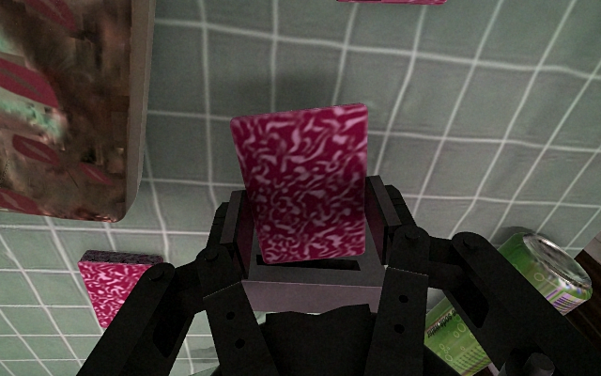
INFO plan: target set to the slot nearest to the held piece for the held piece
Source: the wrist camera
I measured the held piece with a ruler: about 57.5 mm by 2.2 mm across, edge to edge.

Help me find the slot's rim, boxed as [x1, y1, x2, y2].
[255, 254, 360, 270]
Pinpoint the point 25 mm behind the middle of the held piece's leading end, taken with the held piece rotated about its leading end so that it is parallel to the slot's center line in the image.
[322, 227]
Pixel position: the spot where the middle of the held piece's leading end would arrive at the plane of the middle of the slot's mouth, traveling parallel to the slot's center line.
[310, 271]
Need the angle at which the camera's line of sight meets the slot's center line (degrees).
42
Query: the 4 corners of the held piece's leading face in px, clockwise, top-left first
[265, 262], [362, 253], [362, 256], [265, 265]
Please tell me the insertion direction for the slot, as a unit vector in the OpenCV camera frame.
[-0.16, 0.80, 0.57]
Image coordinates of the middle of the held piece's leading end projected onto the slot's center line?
[311, 250]
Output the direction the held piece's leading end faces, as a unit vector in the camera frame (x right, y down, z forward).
[0.10, 0.81, 0.57]
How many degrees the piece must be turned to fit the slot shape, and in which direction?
2° counterclockwise
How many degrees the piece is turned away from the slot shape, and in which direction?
2° clockwise
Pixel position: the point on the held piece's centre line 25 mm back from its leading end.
[309, 226]
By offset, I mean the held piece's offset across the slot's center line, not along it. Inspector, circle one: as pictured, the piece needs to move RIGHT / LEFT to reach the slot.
Left
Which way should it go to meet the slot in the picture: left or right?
Left
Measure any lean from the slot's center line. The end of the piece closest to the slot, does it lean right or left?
It leans right.
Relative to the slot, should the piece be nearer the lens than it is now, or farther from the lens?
Farther
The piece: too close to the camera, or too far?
Too close
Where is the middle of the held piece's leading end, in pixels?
[313, 259]
